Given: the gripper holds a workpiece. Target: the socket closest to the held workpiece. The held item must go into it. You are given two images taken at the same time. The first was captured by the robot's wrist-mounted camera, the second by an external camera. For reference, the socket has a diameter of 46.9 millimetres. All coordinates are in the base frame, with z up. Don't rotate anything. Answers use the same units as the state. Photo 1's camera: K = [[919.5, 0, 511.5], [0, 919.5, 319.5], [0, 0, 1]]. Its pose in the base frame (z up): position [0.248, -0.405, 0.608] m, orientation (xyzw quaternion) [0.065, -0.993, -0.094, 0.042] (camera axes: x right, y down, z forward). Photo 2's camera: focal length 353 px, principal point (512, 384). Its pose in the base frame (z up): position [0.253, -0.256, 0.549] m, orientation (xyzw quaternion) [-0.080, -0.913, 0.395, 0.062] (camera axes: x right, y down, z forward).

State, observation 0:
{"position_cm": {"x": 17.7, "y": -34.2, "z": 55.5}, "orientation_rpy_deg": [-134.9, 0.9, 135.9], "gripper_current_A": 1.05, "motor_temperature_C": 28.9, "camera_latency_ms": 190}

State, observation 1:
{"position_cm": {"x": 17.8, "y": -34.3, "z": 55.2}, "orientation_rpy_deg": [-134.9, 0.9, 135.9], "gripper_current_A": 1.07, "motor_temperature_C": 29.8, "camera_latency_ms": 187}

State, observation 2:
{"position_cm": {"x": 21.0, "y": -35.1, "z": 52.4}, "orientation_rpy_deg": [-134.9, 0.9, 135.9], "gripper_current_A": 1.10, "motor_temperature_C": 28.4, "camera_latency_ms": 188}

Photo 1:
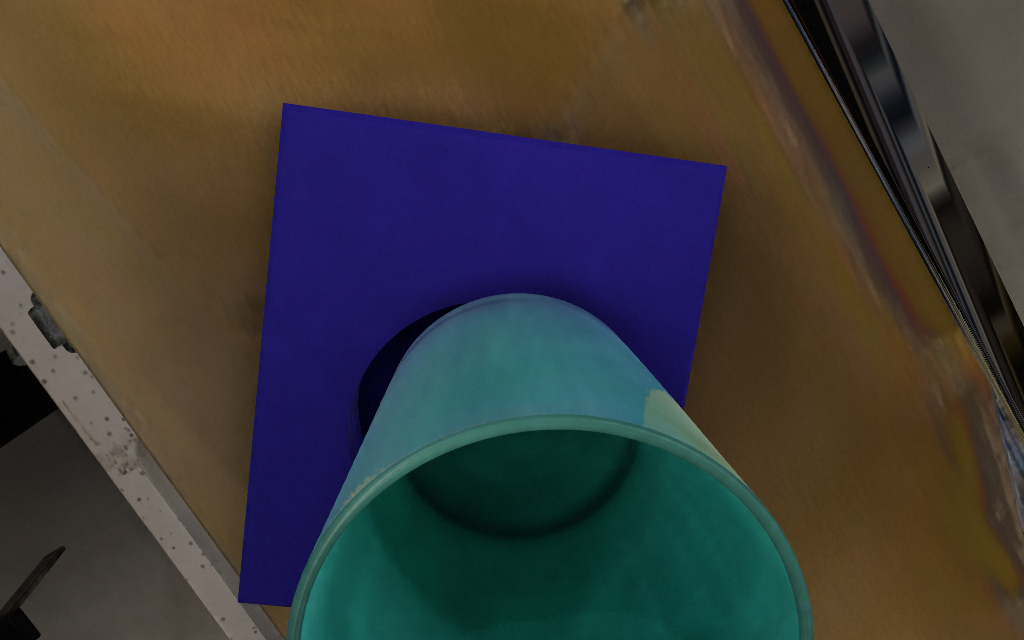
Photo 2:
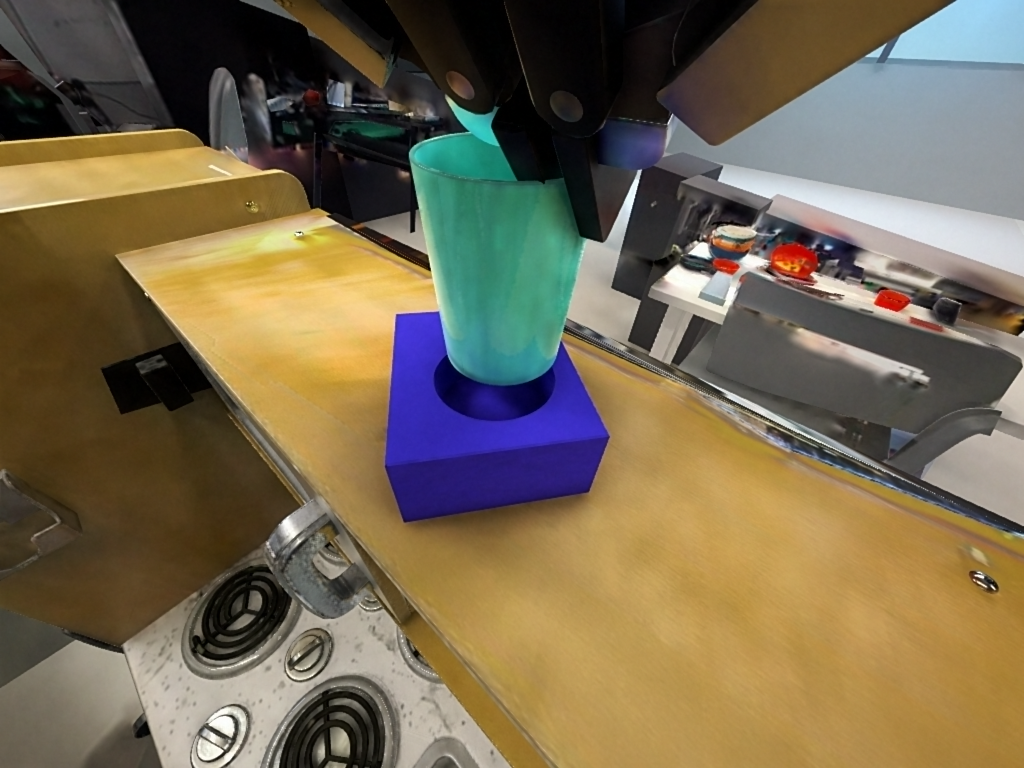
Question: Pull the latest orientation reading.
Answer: [-134.9, 0.9, 135.9]

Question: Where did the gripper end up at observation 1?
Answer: {"x": 17.8, "y": -34.3, "z": 55.2}

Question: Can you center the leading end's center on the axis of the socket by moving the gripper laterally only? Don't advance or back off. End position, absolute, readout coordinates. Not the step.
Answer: {"x": 21.4, "y": -34.5, "z": 52.4}
